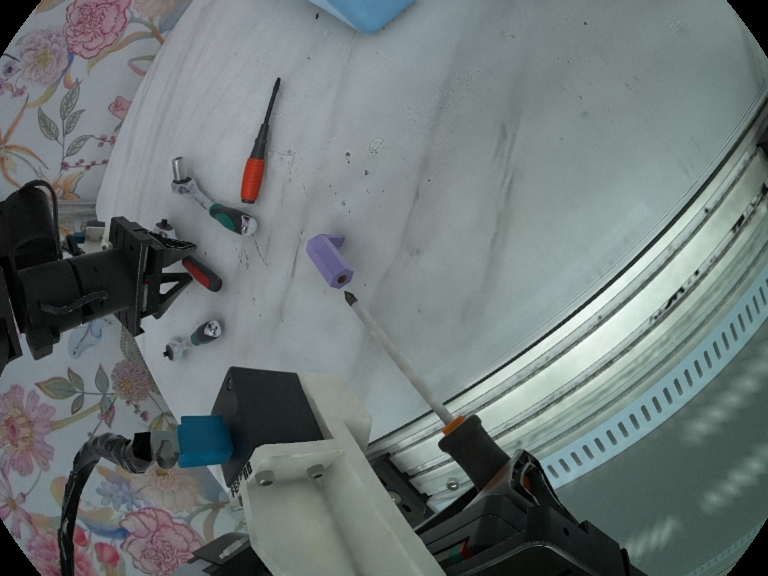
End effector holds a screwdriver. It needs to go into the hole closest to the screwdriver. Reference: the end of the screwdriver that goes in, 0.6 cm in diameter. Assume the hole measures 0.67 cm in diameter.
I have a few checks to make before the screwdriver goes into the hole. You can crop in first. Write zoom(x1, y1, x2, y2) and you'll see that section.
zoom(310, 250, 410, 350)
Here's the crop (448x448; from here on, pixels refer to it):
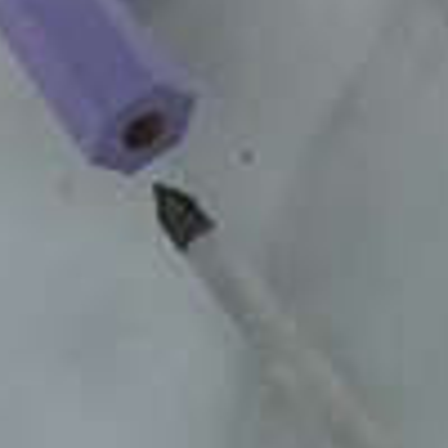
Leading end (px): (156, 185)
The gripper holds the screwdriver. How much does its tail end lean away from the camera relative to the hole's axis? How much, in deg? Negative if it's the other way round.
1
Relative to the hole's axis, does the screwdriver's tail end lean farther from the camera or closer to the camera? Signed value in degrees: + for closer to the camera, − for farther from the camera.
-1
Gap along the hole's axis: 6.5 mm
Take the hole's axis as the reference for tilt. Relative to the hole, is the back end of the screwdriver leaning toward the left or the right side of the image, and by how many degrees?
Toward the right side, 2 degrees
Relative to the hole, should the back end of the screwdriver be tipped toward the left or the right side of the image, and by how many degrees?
Toward the left side, 2 degrees
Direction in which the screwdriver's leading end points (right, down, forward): [-0.59, -0.67, 0.45]
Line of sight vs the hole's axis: 56°
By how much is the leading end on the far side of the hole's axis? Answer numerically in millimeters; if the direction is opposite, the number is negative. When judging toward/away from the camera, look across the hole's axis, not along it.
3.3
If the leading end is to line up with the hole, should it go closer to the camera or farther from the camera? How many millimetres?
3.3 mm closer
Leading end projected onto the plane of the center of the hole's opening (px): (133, 154)
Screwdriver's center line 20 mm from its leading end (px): (235, 287)
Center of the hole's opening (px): (143, 130)
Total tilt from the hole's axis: 2°
